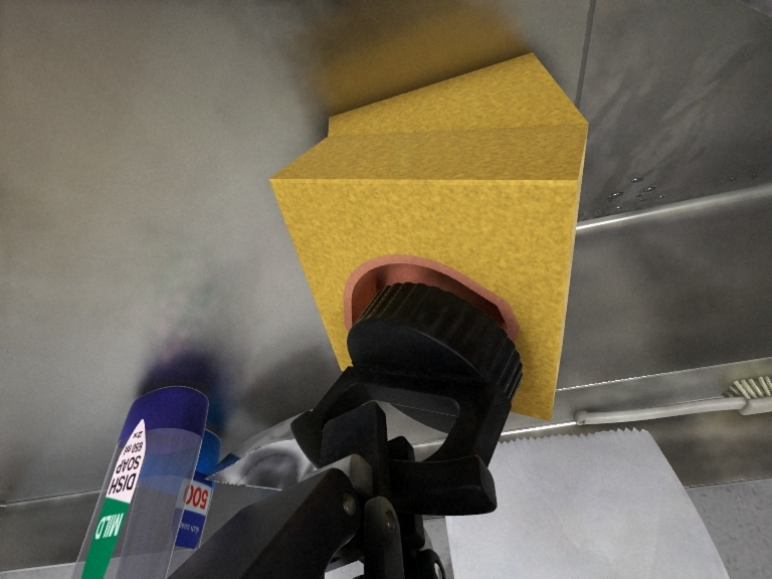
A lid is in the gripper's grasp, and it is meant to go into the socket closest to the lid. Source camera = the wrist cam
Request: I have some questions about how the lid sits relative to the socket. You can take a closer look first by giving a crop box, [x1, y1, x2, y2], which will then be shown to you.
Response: [300, 160, 650, 510]
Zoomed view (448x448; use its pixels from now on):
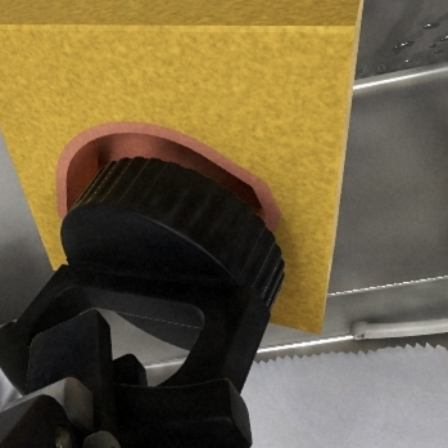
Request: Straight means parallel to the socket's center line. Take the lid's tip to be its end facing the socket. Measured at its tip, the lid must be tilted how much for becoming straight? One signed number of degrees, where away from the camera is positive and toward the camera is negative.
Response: +7°
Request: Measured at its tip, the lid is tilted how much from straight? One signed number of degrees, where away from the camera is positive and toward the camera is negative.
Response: -7°
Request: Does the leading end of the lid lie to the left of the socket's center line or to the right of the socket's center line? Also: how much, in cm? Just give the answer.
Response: Right, 1.09 cm
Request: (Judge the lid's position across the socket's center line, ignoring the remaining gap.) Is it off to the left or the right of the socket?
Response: right
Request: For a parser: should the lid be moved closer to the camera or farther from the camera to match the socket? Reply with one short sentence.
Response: It should be moved farther from the camera.
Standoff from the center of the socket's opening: 0.76 cm
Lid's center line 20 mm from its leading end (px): (152, 283)
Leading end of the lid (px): (180, 236)
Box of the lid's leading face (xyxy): [92, 154, 285, 305]
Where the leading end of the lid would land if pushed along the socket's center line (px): (187, 220)
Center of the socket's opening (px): (154, 214)
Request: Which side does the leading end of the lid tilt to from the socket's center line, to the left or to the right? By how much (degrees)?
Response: Right, 6 deg
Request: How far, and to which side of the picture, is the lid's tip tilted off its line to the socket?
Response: 6° to the right
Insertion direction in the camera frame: [0.40, -0.62, 0.68]
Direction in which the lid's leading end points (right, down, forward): [0.51, -0.65, 0.57]
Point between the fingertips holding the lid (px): (87, 353)
